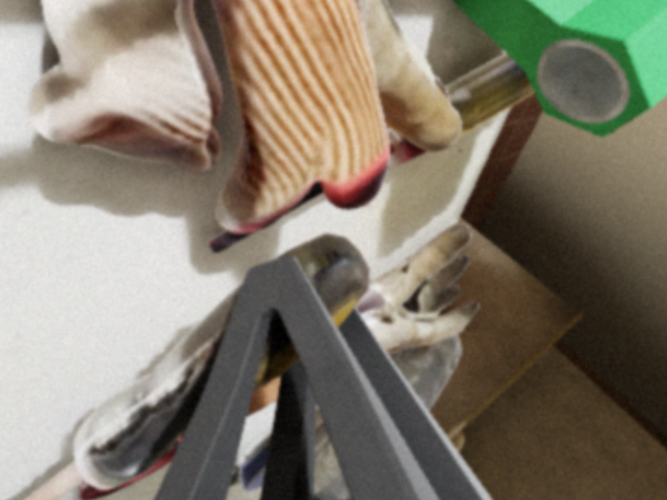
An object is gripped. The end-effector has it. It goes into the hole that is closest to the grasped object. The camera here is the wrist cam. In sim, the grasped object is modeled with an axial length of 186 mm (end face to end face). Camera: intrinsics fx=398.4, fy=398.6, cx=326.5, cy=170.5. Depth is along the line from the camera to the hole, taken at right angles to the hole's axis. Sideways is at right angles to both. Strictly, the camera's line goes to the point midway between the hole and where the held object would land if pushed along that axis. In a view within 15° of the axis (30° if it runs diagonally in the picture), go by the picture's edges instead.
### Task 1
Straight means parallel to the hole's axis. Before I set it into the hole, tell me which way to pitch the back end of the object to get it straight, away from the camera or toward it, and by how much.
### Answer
Toward the camera by 11°
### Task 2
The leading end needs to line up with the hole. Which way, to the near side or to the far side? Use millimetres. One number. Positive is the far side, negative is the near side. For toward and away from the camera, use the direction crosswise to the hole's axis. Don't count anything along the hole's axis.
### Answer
2
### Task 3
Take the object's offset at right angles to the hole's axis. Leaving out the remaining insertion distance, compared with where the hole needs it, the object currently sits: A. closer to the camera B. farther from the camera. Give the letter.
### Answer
A
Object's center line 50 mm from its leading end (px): (231, 350)
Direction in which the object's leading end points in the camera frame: [0.79, -0.61, 0.00]
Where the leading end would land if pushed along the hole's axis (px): (577, 76)
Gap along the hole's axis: 100 mm
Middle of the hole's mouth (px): (578, 83)
